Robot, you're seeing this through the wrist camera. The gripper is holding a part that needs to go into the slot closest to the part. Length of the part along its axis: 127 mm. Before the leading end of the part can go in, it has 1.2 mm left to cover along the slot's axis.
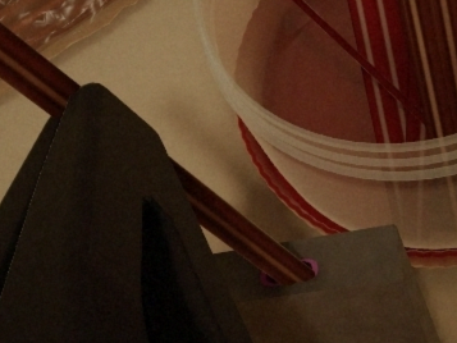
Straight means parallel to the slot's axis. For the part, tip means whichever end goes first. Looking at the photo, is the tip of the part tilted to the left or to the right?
To the right.
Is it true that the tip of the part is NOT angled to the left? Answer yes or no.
yes
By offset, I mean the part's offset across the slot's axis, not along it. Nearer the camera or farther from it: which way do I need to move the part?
Farther from it.
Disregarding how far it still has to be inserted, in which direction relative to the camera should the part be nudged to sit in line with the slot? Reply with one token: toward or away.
away
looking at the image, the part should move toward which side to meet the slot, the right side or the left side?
the left side
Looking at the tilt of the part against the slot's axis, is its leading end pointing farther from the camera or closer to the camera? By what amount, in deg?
farther, 6°
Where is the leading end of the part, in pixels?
(297, 277)
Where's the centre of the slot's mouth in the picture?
(288, 272)
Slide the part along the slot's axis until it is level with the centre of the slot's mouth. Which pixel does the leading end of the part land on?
(299, 282)
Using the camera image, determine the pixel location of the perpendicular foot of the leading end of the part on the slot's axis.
(286, 268)
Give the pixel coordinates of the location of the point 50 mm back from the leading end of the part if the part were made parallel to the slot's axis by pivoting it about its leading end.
(185, 62)
